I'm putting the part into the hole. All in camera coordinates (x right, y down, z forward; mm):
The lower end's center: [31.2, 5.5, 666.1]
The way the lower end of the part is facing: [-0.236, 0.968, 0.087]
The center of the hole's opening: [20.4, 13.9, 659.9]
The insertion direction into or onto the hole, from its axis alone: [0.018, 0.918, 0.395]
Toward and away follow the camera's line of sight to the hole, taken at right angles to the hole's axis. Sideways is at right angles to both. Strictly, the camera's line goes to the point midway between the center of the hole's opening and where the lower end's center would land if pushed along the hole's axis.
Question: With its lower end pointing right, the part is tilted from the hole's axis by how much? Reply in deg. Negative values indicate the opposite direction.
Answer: -14
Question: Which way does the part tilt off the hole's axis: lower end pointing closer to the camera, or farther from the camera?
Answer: Closer
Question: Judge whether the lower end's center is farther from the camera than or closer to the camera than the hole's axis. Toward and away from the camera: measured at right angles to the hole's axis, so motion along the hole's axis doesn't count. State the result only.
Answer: Farther
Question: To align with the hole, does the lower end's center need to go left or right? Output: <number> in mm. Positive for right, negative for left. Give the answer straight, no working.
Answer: -10.6
